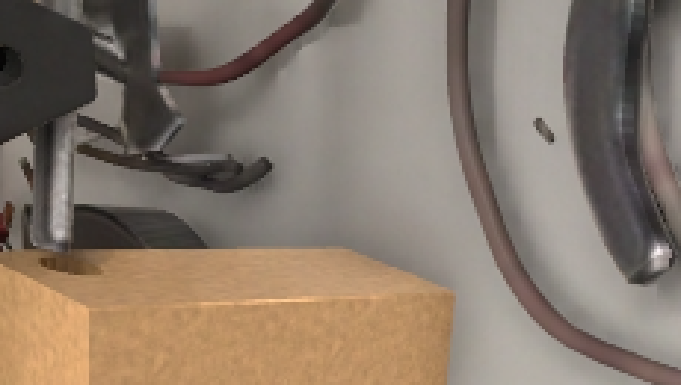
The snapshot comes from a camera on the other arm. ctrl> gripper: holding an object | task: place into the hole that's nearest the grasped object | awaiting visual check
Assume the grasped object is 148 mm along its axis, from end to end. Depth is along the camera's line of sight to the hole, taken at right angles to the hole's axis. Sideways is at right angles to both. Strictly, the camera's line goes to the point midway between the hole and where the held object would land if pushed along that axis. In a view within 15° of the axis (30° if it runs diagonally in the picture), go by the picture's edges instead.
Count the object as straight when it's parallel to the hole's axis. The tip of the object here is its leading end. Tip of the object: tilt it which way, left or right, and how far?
2° to the right
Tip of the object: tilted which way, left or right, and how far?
2° to the left
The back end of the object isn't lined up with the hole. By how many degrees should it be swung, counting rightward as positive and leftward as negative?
-2°
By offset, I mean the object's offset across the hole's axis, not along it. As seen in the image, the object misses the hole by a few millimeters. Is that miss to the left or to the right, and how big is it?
To the left, 3.6 mm
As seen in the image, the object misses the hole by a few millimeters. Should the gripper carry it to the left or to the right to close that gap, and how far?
To the right, 3.6 mm
